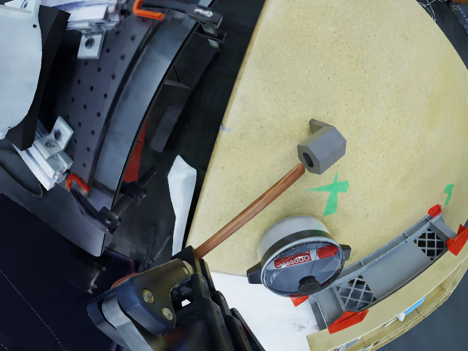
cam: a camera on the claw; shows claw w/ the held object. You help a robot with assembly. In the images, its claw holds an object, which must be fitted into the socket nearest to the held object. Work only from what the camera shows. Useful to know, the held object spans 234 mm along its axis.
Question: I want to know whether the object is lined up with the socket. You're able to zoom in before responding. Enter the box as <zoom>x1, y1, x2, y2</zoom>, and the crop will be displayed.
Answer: <zoom>240, 110, 340, 210</zoom>
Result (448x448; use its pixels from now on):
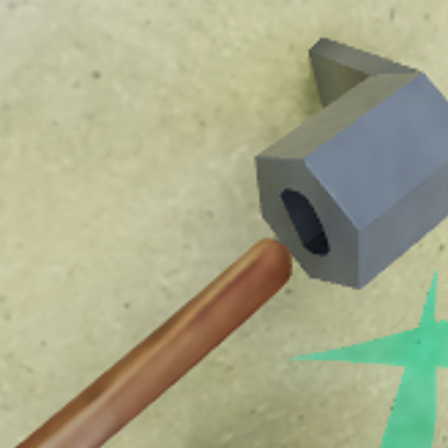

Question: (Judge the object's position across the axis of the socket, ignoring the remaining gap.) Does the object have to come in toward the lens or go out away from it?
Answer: in

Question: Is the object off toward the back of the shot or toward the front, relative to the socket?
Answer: Toward the back

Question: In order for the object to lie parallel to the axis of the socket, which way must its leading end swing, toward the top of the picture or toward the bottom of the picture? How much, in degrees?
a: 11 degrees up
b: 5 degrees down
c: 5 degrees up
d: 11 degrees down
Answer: b

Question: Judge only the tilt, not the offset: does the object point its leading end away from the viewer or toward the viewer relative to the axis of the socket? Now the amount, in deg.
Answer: away, 7 degrees

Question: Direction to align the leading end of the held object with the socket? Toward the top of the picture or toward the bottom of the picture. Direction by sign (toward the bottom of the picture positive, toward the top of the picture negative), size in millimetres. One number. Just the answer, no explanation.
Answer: -2

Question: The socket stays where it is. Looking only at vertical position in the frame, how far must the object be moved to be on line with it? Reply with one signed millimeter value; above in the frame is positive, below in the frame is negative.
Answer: +2 mm

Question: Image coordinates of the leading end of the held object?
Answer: [286, 249]

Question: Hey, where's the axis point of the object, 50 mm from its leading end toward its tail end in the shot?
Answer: [128, 390]

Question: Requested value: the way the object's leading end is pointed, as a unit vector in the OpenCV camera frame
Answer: [0.77, -0.58, 0.27]

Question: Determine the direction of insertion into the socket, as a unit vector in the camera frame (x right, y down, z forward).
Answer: [0.82, -0.55, 0.14]

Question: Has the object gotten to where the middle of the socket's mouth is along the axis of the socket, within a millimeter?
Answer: no

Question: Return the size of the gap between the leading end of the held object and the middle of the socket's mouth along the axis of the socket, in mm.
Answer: 6 mm

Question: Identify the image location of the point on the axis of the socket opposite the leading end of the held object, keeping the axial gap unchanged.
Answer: [287, 237]

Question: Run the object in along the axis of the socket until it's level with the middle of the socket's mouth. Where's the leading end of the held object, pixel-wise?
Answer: [305, 235]
